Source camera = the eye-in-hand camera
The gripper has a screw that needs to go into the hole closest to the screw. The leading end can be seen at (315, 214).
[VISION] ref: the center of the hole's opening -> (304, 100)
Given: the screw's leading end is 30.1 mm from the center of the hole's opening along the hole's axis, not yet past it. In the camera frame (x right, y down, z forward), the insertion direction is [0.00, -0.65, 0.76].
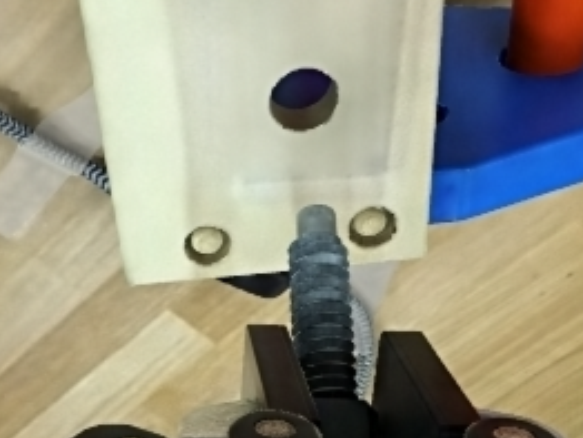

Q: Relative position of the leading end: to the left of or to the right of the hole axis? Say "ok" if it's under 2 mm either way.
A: left

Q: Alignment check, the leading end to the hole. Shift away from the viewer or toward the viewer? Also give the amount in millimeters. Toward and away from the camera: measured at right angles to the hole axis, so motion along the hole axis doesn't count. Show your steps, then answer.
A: Leading end at (315, 214), hole at (304, 100)
Gap along the axis ≈ 30.1 mm
Pushed straight in, it lands at (297, 137)
Its miss has a component of 33.4 px away from the viewer
Scale that way ≈ 4.28 px/mm
Offset = 33.4 / 4.28 = 7.8 mm
So: toward, 7.8 mm

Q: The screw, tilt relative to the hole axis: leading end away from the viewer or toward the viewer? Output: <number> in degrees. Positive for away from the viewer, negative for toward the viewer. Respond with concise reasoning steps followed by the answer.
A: If it were straight, the screw would be seen about 33° from end-on
It's seen about 57° from end-on
Its rear end leans 57 - 33 = 24° away from the viewer, so its leading end points toward the viewer
So: -24

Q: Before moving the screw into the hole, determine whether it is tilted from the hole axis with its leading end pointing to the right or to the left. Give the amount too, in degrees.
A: right, 9 degrees
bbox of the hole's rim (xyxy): [270, 68, 338, 131]
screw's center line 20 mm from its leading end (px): (320, 307)
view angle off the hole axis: 27 degrees
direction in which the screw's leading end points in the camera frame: [0.03, -0.91, 0.42]
